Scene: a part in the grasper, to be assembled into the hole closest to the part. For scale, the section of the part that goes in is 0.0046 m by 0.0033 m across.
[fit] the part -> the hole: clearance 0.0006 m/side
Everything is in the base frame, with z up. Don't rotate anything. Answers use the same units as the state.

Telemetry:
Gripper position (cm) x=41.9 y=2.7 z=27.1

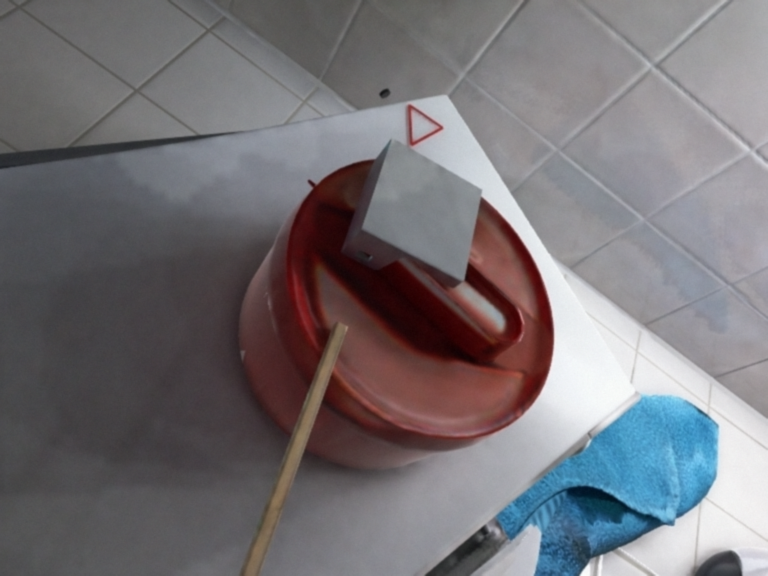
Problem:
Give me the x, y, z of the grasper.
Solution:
x=41.9 y=2.7 z=27.1
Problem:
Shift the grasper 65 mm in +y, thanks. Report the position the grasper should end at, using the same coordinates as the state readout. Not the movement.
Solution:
x=41.9 y=9.2 z=27.1
